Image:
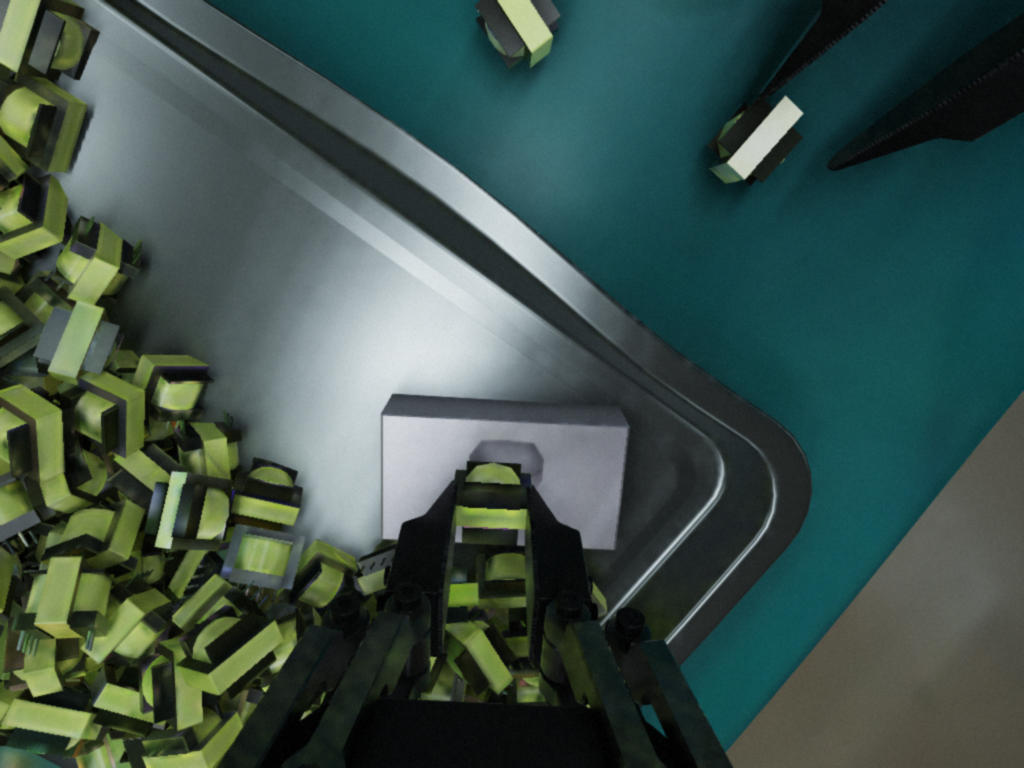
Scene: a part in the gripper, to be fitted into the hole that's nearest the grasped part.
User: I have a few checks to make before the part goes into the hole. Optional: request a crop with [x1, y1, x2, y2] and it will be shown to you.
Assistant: [400, 380, 560, 540]
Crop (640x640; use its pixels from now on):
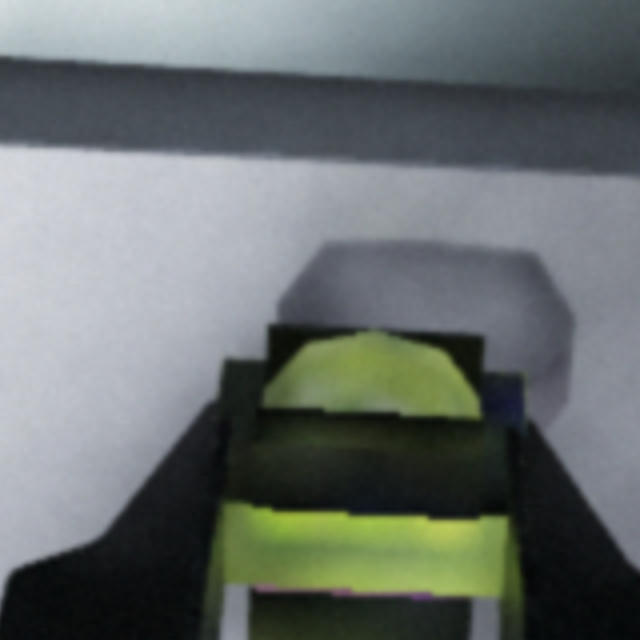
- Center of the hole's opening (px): (423, 352)
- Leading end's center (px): (372, 404)
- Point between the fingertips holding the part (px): (369, 425)
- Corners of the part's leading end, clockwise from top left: (223, 357), (525, 373), (518, 449), (221, 434)
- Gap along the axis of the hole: 11.5 mm
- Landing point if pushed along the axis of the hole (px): (375, 345)
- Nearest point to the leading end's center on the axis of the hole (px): (423, 411)
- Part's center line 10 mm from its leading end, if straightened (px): (369, 460)

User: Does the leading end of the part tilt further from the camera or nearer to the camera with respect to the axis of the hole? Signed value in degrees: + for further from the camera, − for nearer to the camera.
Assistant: -10

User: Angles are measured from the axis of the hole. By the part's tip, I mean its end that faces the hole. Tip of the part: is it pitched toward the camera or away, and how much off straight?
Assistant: Toward, 10°

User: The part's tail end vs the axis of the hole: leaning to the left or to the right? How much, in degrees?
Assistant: 1° left

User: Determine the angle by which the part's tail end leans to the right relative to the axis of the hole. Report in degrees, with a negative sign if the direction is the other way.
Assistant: -1

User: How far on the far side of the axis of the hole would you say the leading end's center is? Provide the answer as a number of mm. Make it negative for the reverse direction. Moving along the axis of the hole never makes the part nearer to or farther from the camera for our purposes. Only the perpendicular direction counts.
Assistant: -0.5
